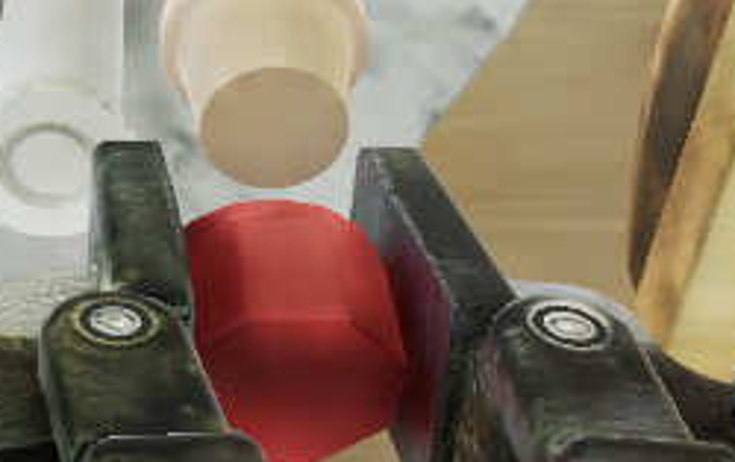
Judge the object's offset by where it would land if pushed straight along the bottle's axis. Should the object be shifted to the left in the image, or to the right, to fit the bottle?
It should be shifted to the right.

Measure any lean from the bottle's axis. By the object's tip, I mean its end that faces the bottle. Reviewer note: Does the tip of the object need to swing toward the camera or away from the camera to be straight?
The tip needs to swing 9° away from the camera.

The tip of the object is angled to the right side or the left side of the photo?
It is angled to the left side.

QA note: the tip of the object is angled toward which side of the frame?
Left
